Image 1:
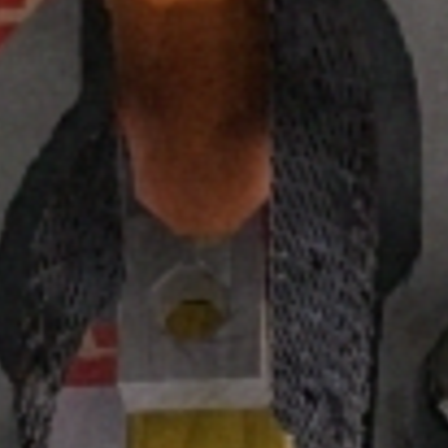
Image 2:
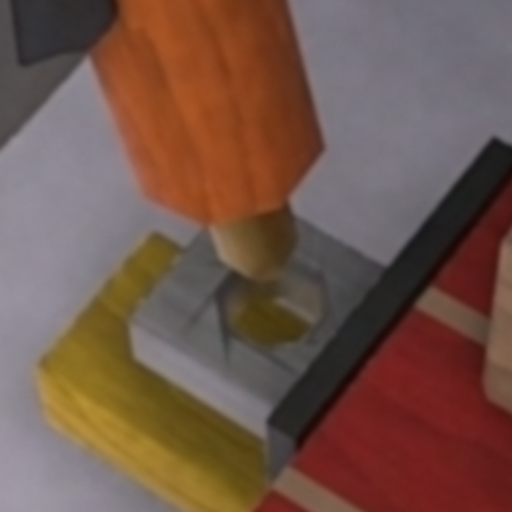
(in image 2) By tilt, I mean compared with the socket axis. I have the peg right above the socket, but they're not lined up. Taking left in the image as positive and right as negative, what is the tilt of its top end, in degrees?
9°
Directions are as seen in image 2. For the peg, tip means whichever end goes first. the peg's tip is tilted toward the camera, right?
yes
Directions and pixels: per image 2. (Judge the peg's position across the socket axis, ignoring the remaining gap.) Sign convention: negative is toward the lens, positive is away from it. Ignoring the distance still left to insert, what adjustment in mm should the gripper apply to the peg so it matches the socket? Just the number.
3.6
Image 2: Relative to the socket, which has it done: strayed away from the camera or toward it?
toward
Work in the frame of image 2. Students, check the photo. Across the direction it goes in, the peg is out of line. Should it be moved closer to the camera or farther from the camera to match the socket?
Farther
